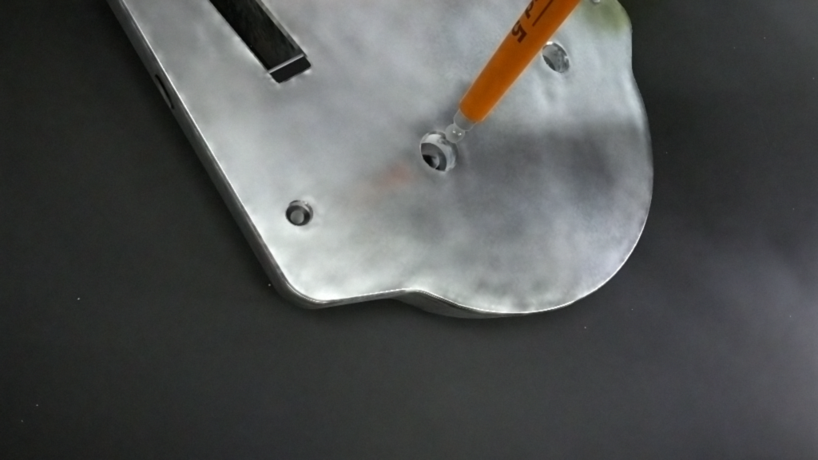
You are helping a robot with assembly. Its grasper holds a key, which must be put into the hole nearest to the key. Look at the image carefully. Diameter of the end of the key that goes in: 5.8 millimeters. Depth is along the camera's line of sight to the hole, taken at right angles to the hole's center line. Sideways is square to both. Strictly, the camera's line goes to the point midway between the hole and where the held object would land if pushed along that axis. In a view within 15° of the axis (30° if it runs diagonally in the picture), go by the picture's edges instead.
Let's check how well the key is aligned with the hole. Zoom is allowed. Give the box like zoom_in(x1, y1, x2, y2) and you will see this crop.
zoom_in(400, 70, 540, 210)
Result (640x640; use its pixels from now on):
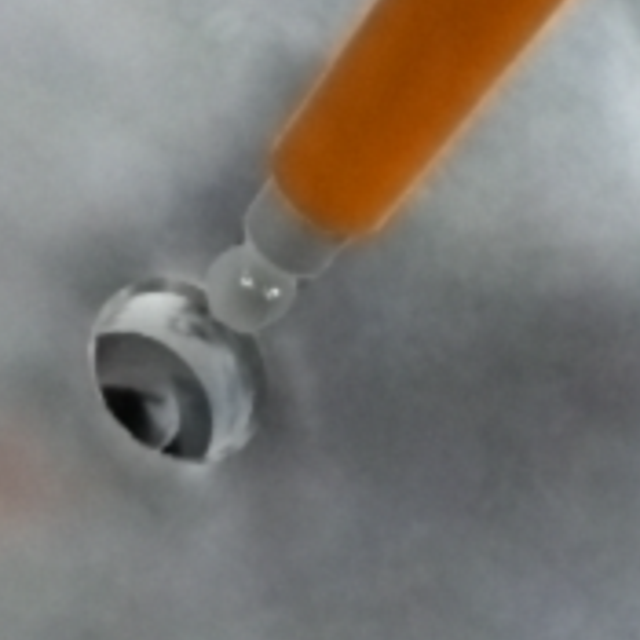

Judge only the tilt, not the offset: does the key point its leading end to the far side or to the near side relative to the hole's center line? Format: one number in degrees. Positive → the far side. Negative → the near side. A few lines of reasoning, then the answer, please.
Leading end at [234, 307]
10 mm back along its center line: [315, 201]
If it were straight, that would be at [317, 230]
The difference has a component of 20.2 px to the far side
At about 13.17 px/mm, that's 20.2 / 13.17 = 1.5 mm
Its tail end leans asin(1.5 / 10) = 9° that way, so its leading end points to the near side
So: -9

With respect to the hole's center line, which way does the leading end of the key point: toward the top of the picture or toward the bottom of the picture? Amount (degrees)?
Down, 8°

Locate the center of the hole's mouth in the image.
[179, 370]

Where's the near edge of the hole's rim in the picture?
[124, 421]

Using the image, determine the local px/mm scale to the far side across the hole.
12.3

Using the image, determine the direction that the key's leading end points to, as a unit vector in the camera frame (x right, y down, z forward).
[-0.39, 0.43, 0.82]

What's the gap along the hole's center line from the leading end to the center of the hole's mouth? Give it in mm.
7.8 mm

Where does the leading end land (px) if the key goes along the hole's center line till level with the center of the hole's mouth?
[177, 360]
